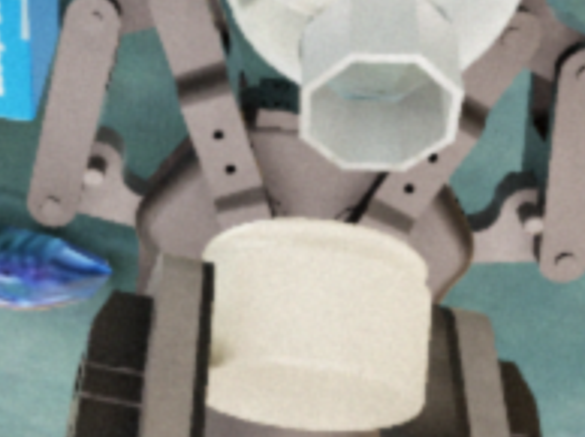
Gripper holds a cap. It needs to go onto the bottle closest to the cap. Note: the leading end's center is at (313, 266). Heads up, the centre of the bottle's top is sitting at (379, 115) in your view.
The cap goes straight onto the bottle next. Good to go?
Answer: No. Tilt the cap's rear end 4 degrees to the right and 15 degrees nearer to the camera, pivoting on its leading end. Move the cap 1.0 cm to the right. Then guide it straight on.
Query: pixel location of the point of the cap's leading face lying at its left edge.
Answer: (203, 260)
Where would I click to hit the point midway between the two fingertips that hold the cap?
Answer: (303, 358)
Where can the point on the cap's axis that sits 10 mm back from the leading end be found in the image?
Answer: (308, 336)
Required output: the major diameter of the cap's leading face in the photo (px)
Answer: 224 px
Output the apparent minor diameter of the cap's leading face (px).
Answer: 88 px
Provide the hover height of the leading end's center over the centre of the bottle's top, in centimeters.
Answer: 2.9 cm
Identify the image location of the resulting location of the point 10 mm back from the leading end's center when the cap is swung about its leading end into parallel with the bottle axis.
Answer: (312, 327)
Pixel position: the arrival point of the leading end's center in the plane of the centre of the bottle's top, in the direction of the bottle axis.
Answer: (315, 118)
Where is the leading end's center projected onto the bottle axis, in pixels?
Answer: (385, 264)
